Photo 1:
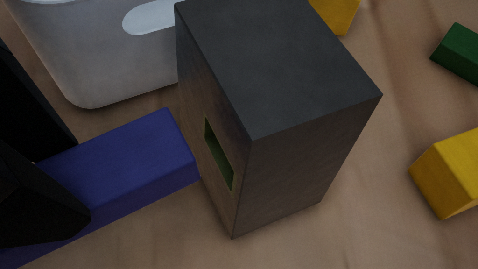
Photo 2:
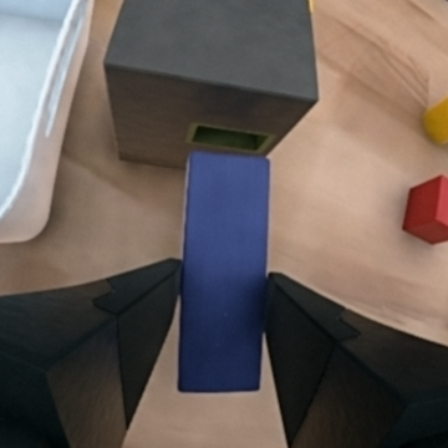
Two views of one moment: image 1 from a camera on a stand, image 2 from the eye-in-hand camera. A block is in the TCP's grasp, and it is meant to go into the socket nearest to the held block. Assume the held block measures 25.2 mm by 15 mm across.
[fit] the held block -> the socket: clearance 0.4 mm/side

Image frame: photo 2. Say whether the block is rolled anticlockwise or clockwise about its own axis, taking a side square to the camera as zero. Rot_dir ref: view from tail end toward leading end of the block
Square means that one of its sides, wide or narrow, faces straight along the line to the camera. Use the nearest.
Clockwise

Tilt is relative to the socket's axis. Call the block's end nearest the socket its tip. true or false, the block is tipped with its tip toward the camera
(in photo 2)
true

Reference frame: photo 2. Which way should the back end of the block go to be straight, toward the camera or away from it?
Toward the camera, by 8°.

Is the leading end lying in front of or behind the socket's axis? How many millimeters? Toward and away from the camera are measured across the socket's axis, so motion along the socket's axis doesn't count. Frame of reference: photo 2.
In front, 12.1 mm

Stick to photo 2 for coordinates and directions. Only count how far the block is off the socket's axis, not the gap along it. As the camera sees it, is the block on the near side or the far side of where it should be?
the near side

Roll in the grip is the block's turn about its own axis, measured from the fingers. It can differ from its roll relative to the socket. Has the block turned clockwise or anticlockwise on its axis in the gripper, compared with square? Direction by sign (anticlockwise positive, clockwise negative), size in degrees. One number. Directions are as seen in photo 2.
-9

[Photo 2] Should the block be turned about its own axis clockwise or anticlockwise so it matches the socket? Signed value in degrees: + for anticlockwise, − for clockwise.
-3

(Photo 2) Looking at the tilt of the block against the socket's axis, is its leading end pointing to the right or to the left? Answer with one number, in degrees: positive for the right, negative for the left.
-1
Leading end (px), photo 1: (184, 142)
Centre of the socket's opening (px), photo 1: (218, 154)
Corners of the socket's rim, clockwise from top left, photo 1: (205, 115), (234, 172), (231, 192), (204, 138)
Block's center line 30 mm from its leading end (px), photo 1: (102, 179)
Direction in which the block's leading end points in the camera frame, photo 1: [0.89, -0.42, 0.20]
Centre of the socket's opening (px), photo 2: (229, 139)
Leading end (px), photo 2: (227, 158)
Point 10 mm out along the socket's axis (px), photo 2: (227, 164)
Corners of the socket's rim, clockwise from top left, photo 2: (197, 125), (269, 135), (256, 151), (191, 141)
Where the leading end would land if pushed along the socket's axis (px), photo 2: (229, 125)
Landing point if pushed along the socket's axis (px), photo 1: (216, 131)

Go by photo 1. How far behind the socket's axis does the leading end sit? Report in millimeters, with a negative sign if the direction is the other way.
-9.0
